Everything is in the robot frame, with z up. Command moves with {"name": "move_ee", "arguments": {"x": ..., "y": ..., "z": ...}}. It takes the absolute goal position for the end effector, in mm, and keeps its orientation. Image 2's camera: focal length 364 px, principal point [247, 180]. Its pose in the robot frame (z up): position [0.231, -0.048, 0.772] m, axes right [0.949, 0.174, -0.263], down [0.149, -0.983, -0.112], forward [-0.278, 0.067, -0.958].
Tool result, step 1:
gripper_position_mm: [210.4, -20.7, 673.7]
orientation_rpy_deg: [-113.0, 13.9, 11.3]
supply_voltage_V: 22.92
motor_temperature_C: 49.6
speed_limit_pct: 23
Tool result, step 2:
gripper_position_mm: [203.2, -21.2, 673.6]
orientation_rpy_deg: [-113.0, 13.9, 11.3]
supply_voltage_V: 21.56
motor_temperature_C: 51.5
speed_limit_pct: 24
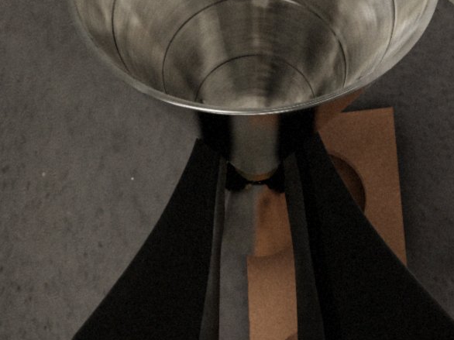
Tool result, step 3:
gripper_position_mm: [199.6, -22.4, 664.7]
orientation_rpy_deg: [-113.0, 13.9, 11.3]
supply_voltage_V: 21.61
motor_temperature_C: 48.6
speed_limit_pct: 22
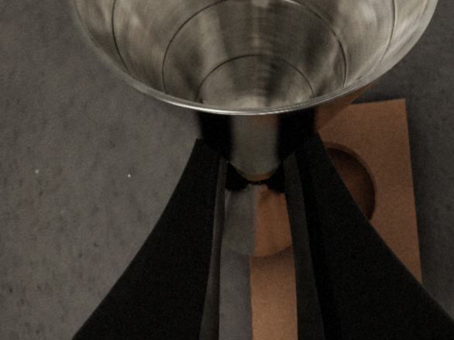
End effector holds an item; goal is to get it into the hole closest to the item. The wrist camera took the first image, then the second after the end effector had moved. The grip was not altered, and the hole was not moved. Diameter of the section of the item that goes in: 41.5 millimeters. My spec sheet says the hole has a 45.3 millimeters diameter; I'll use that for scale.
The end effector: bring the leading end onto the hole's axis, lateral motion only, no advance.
{"name": "move_ee", "arguments": {"x": 223.6, "y": -12.9, "z": 664.7}}
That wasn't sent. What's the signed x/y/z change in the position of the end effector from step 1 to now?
[-10.8, -1.7, -9.0]
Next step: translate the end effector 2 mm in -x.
{"name": "move_ee", "arguments": {"x": 197.6, "y": -22.4, "z": 664.7}}
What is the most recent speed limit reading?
22%
